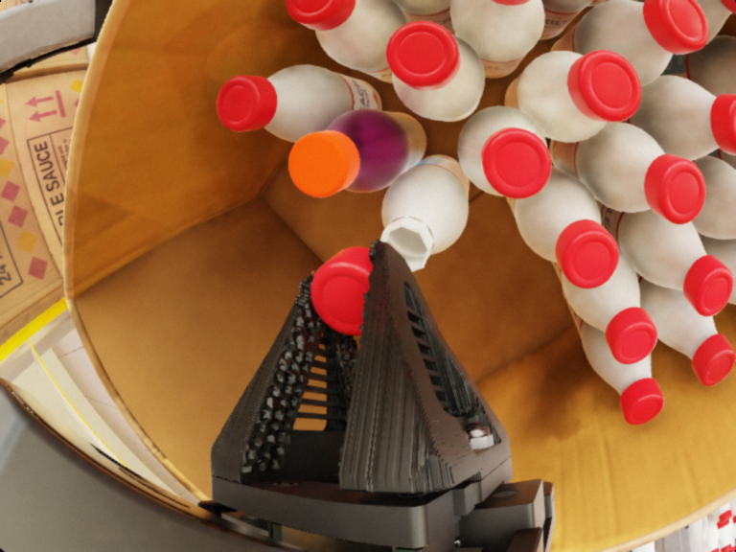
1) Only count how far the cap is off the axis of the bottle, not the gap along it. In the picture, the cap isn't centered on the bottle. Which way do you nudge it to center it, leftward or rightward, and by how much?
Rightward, 9.3 mm
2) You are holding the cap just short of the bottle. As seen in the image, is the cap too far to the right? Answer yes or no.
No
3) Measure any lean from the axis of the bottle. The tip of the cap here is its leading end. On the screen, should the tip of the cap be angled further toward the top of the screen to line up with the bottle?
Yes
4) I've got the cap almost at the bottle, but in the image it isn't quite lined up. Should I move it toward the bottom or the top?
top
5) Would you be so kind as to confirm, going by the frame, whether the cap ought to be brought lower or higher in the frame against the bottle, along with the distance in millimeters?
Higher, 2.9 mm
